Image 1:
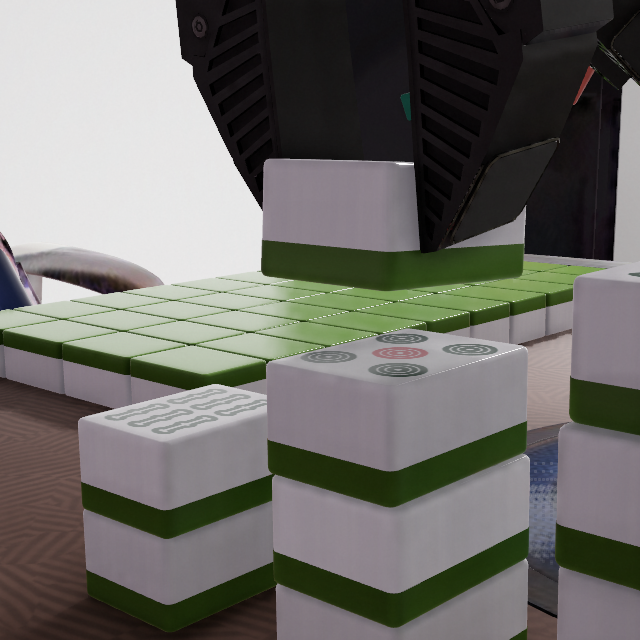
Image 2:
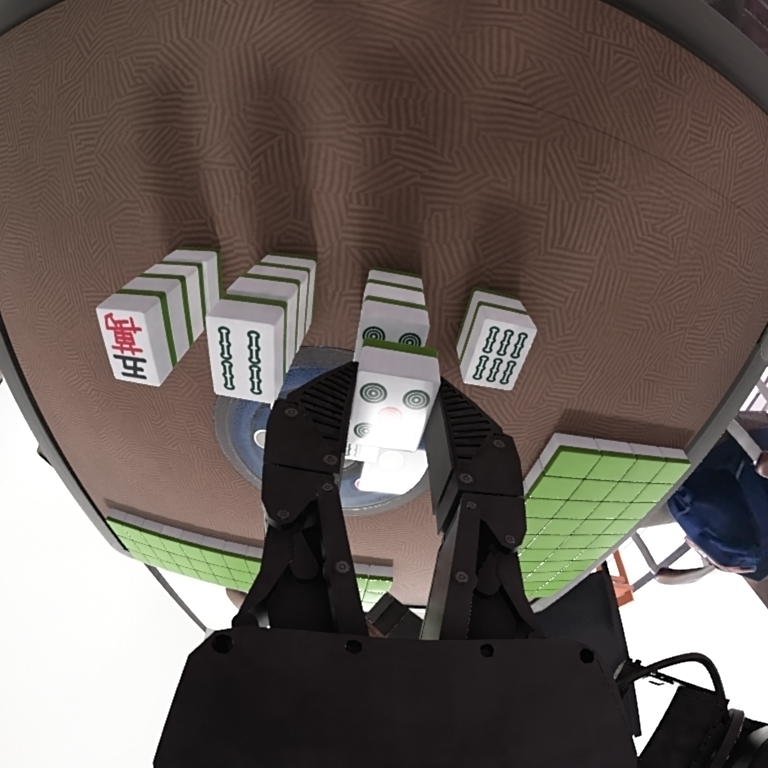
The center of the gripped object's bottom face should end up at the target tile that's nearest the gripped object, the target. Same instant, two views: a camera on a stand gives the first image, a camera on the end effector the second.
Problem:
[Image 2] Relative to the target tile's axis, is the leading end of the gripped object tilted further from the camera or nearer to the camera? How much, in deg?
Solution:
nearer, 3 degrees
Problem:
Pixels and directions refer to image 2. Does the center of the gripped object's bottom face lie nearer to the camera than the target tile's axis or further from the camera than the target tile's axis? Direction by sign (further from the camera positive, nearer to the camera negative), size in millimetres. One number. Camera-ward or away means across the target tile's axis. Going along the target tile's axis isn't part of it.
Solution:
2.8
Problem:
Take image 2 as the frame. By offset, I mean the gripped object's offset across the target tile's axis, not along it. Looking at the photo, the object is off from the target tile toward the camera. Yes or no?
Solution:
No
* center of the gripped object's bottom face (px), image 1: [394, 277]
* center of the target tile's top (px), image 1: [400, 352]
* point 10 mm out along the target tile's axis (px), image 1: [399, 307]
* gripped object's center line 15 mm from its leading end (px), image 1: [397, 208]
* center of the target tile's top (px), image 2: [387, 359]
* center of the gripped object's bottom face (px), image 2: [392, 381]
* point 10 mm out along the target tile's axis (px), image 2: [387, 370]
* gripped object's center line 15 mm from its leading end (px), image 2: [391, 401]
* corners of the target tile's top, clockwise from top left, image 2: [361, 313], [430, 325], [410, 399], [349, 389]
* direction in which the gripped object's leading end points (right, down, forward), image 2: [0.05, -0.65, 0.76]
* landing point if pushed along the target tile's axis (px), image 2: [392, 363]
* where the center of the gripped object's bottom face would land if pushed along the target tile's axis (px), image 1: [395, 349]
